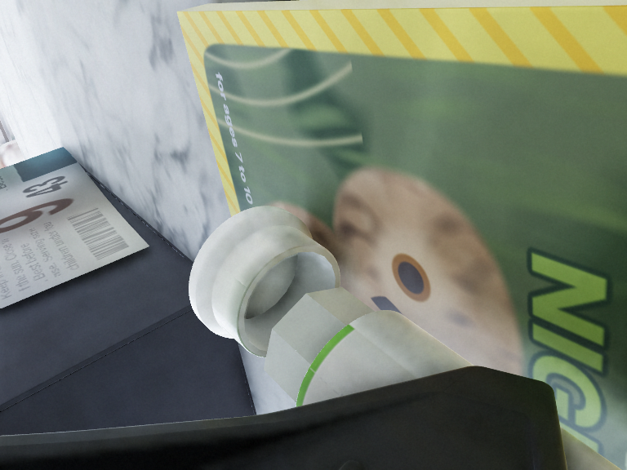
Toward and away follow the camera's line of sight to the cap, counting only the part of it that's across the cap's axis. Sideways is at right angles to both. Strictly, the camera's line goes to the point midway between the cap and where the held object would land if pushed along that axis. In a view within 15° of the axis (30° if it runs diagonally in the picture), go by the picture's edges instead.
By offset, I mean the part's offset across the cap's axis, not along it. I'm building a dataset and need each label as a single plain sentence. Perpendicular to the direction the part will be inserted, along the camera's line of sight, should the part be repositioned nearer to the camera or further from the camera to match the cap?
It should be repositioned further from the camera.
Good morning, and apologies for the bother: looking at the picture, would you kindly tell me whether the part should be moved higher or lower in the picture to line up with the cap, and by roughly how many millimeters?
Higher, by 3.0 mm
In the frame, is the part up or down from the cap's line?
It's down from the line in the frame.
